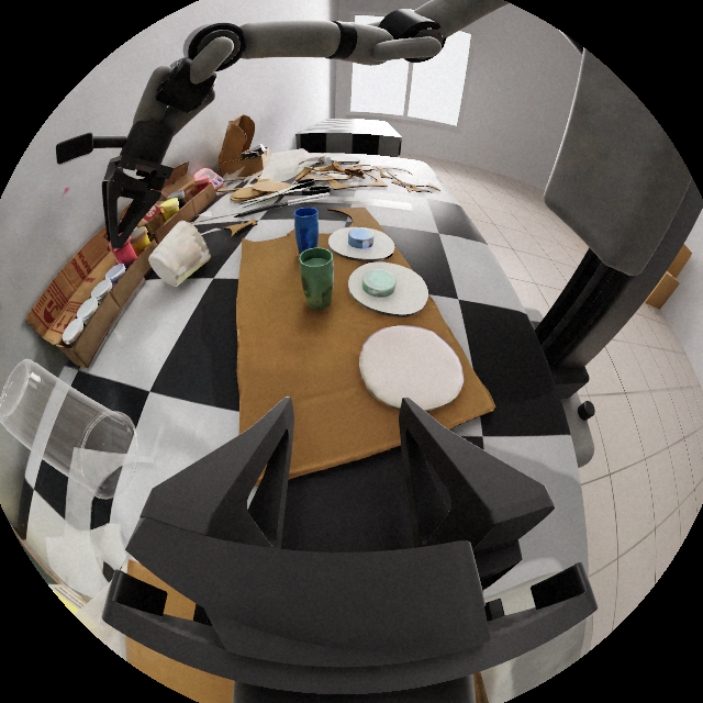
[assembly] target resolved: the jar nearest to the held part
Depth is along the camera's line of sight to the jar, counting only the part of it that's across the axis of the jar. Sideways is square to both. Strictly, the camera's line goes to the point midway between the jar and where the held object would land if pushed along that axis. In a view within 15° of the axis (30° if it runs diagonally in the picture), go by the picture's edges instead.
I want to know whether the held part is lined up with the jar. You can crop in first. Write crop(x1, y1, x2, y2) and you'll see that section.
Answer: crop(70, 200, 180, 310)
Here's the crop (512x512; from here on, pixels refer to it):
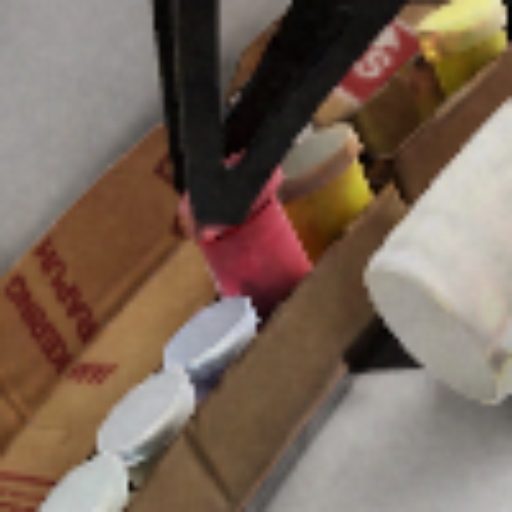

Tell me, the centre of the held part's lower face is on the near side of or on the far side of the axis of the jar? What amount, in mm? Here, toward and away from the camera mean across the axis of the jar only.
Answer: Can't tell exactly from this view: somewhere between 11 mm to the near side and 9 mm to the far side. I'd look again from closer, or from another side.
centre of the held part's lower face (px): [236, 204]
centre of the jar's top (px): [234, 216]
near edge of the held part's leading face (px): [243, 219]
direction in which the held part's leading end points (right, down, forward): [-0.05, 0.57, 0.82]
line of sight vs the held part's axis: 72.1°
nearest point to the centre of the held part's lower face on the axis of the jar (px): [232, 212]
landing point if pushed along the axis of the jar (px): [238, 209]
